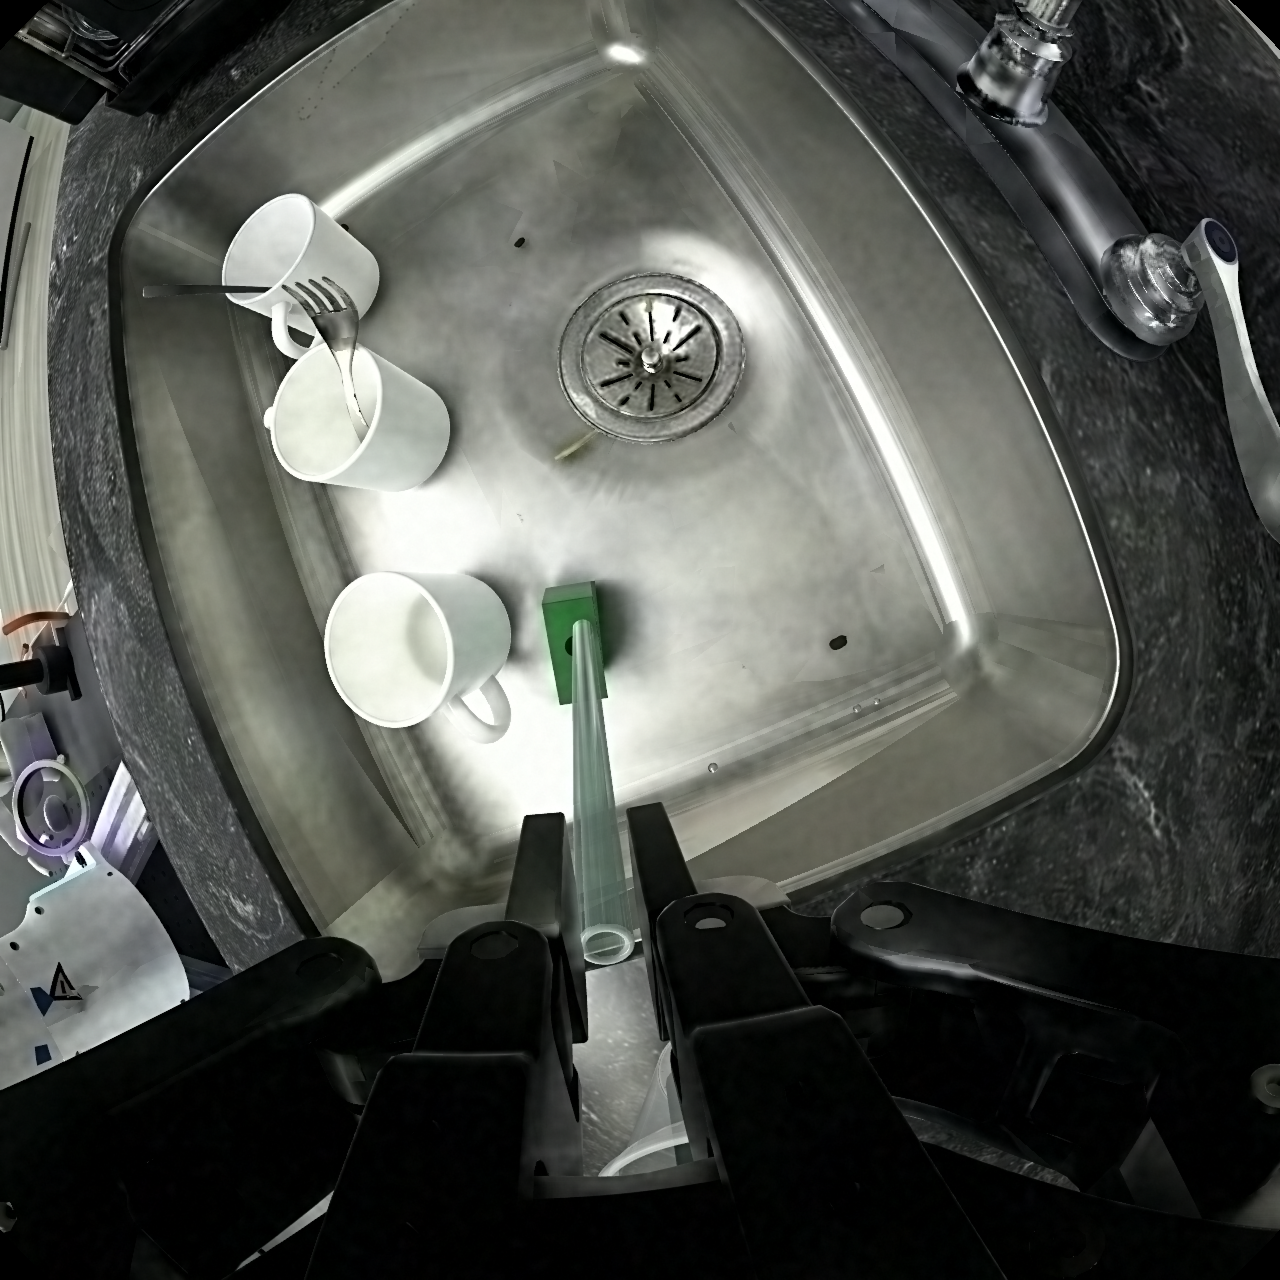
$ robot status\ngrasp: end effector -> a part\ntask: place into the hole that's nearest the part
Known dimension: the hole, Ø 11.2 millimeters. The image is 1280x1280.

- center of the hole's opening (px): (575, 646)
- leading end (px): (582, 629)
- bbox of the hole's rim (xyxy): [564, 635, 587, 656]
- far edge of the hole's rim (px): (576, 656)
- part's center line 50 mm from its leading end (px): (584, 660)
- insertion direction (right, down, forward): [-0.11, -0.27, 0.96]
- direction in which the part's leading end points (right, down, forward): [-0.11, -0.27, 0.96]
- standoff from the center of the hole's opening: 0.0089 m
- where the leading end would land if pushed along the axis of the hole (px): (582, 624)
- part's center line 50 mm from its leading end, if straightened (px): (584, 660)
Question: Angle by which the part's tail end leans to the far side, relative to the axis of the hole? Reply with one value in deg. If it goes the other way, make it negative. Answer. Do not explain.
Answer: 0
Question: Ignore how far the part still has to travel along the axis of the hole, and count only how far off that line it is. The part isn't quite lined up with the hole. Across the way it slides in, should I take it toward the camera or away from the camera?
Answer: away
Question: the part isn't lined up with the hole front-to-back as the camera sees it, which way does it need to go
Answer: back, away from the camera
